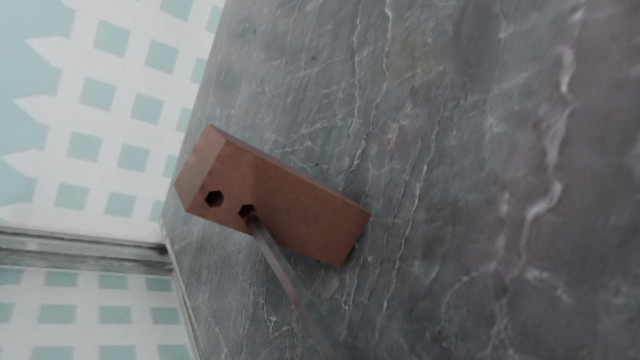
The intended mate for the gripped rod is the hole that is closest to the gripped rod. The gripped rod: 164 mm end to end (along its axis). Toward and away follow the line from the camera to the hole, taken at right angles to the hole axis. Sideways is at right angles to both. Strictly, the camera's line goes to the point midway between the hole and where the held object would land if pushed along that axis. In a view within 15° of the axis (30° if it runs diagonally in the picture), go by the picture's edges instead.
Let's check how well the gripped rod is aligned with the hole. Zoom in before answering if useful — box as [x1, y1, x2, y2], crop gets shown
[210, 180, 310, 280]
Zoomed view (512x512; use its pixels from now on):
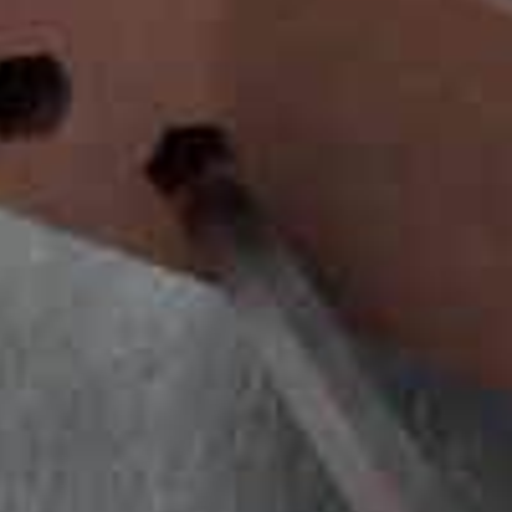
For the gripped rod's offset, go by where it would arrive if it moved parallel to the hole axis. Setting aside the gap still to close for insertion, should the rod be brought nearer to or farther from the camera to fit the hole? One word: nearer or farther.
nearer
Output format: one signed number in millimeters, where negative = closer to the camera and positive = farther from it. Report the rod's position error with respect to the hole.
2.3
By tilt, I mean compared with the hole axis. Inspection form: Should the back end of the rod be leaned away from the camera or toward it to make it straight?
The back end should be leaned 7° toward the camera.
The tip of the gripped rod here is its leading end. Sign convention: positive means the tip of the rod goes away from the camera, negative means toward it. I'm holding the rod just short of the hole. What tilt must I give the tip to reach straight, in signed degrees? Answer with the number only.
7
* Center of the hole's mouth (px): (192, 165)
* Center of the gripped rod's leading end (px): (217, 210)
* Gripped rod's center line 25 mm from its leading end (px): (371, 455)
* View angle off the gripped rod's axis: 39 deg
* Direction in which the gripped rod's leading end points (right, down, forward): [-0.47, -0.46, 0.76]
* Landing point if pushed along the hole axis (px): (204, 194)
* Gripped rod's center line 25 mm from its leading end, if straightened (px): (365, 405)
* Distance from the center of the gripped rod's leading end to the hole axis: 2.4 mm
